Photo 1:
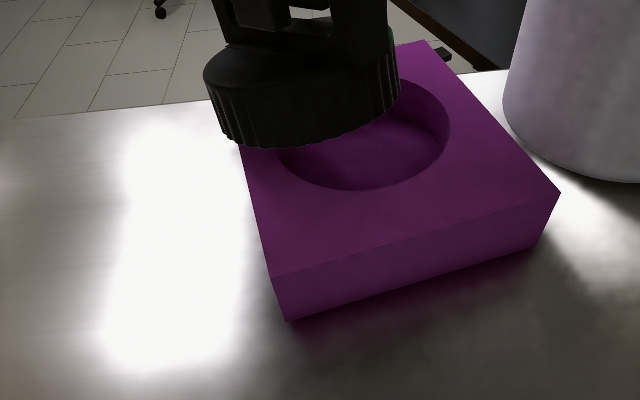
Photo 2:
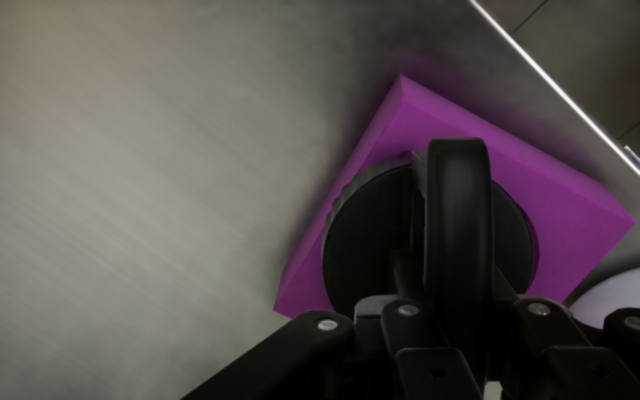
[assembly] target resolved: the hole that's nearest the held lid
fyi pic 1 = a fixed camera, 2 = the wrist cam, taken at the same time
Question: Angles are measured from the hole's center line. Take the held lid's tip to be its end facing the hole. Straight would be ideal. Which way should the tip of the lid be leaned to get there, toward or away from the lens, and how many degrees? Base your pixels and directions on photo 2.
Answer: Toward the lens, 12°
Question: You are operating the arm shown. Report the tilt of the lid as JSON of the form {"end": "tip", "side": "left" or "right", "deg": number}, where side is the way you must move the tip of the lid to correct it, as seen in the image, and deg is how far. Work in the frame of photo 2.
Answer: {"end": "tip", "side": "right", "deg": 7}
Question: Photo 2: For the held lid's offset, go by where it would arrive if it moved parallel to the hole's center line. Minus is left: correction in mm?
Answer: 9 mm
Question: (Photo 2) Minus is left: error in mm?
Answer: -9 mm
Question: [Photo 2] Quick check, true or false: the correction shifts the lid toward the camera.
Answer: False
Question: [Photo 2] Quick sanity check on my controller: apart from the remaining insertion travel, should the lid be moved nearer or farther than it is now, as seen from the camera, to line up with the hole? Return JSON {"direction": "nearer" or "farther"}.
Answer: {"direction": "farther"}
